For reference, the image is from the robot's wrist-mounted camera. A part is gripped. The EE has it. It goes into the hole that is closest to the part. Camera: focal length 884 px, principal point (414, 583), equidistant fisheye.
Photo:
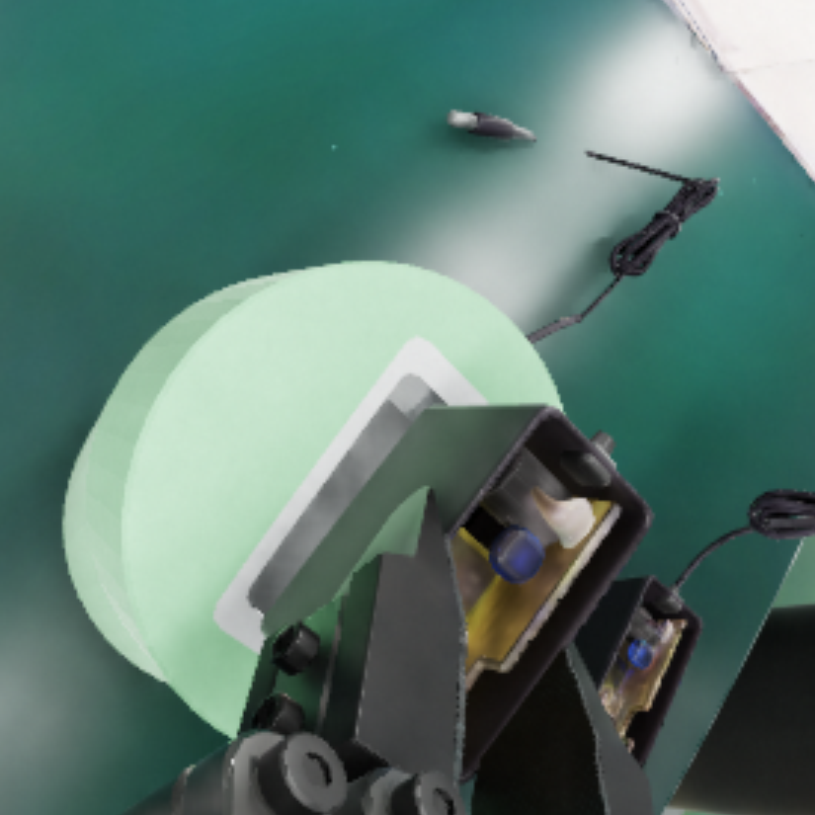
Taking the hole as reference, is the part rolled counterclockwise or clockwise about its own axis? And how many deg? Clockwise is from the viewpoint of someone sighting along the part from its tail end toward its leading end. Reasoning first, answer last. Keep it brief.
Across its leading end, its midline runs from (309, 670) to (478, 447)
Matched to the hole, that would run from (313, 673) to (475, 444)
So it's rolled about 2° clockwise
So: 2° clockwise
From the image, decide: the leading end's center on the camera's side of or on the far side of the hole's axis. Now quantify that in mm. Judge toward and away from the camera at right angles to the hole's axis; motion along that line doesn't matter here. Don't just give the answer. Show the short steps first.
Leading end at (395, 556), hole at (379, 524)
Gap along the axis ≈ 9.4 mm
Pushed straight in, it lands at (370, 545)
Its miss has a component of 0.4 px towards the camera
Scale that way ≈ 4.66 px/mm
Offset = 0.4 / 4.66 = 0.1 mm
So: 0.1 mm to the camera's side
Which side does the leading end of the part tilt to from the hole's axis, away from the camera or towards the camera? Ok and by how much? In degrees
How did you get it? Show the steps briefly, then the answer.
If it were straight, the part would be seen about 33° from end-on
It's seen about 24° from end-on
Its tail end leans 33 - 24 = 9° towards the camera, so its leading end points away from the camera
So: 9° away
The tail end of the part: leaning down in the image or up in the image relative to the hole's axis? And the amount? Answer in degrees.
1° up
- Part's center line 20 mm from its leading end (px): (444, 575)
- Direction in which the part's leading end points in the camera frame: [-0.40, -0.17, 0.90]
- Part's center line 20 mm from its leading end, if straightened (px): (459, 584)
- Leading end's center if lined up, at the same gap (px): (405, 534)
